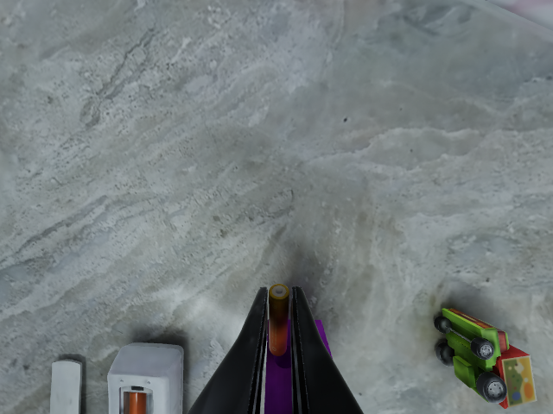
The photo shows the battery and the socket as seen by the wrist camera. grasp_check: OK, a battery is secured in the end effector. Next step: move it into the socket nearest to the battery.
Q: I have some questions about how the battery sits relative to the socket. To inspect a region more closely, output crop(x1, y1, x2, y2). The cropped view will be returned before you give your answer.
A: crop(220, 260, 340, 380)
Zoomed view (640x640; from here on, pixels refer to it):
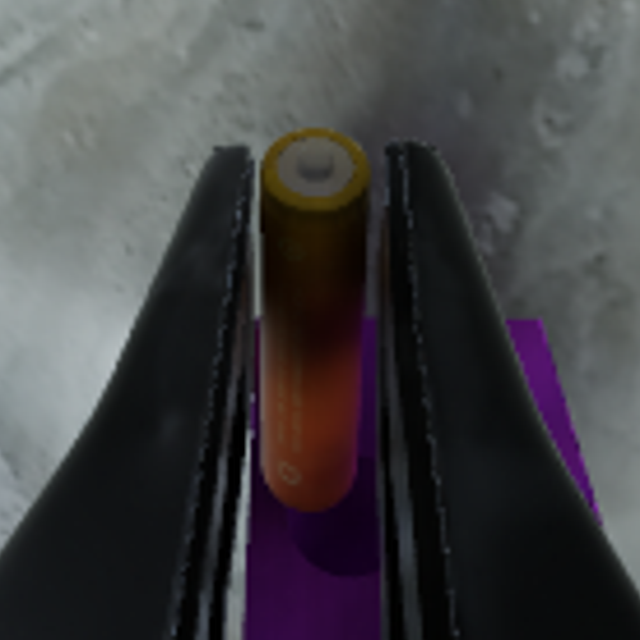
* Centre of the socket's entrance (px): [346, 510]
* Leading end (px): [309, 464]
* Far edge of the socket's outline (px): [347, 451]
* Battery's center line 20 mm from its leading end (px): [312, 336]
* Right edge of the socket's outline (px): [407, 515]
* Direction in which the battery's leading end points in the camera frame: [-0.01, 0.94, 0.35]
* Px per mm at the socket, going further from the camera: 9.6
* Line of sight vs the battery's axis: 31 degrees
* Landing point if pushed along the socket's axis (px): [308, 480]
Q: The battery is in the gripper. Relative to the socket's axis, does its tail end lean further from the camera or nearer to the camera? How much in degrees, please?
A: 7 degrees nearer
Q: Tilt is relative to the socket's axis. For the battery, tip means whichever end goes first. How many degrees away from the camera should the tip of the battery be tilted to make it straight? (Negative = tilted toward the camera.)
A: -7°
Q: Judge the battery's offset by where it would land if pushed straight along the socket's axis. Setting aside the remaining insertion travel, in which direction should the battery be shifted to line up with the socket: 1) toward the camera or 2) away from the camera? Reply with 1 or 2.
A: 1
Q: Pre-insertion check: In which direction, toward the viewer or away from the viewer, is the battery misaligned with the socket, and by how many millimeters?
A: Away from the viewer, 2.9 mm
